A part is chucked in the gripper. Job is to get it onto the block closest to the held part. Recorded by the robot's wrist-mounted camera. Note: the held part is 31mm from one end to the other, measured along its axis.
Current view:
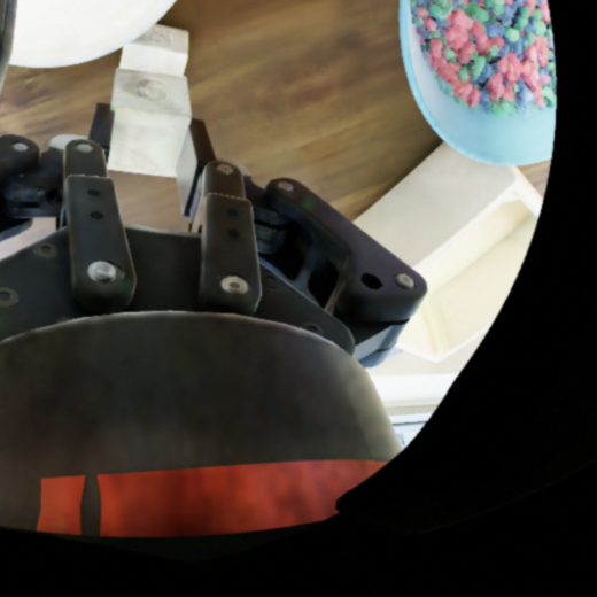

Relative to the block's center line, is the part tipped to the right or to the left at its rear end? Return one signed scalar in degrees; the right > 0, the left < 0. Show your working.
Leading end at (146, 101)
30 mm back along its center line: (145, 142)
If it were straight, that would be at (139, 142)
The difference has a component of 5.7 px to the right
At about 2.67 px/mm, that's 5.7 / 2.67 = 2.1 mm
Its rear end leans asin(2.1 / 30) = 4° that way, so its leading end points to the left
=> 4
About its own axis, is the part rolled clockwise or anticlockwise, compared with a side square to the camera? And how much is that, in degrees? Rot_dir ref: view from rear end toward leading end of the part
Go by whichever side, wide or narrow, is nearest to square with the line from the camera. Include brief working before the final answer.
Across its leading end, its midline runs from (111, 97) to (181, 105)
Square to the camera, that would run from (111, 100) to (181, 102)
So it's rolled about 6° clockwise
=> Clockwise, 6°
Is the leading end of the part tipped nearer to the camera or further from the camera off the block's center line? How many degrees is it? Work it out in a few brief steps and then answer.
Leading end at (146, 101)
30 mm back along its center line: (145, 142)
If it were straight, that would be at (139, 142)
The difference has a component of 0.8 px nearer to the camera
At about 2.14 px/mm, that's 0.8 / 2.14 = 0.4 mm
Its rear end leans asin(0.4 / 30) = 1° that way, so its leading end points further from the camera
=> Further, 1°
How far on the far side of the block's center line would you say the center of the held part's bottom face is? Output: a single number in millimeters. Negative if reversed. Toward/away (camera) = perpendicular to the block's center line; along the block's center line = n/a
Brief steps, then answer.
Leading end at (146, 101), block at (150, 76)
Gap along the axis ≈ 17.7 mm
Pushed straight on, it lands at (150, 81)
Its miss has a component of 5.0 px further from the camera
Scale that way ≈ 1.92 px/mm
Offset = 5.0 / 1.92 = 2.6 mm
=> 2.6
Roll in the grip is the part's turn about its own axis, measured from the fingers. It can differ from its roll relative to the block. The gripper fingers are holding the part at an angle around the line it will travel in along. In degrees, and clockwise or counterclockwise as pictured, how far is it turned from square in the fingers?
3 degrees, counterclockwise
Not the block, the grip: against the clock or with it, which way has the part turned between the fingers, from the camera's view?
against
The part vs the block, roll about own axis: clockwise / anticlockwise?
Anticlockwise
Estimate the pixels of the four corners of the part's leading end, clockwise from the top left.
(115, 66), (187, 75), (175, 134), (108, 125)
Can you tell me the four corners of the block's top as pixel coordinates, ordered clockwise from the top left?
(123, 40), (189, 55), (174, 110), (113, 96)
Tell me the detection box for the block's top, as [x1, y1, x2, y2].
[113, 40, 189, 110]
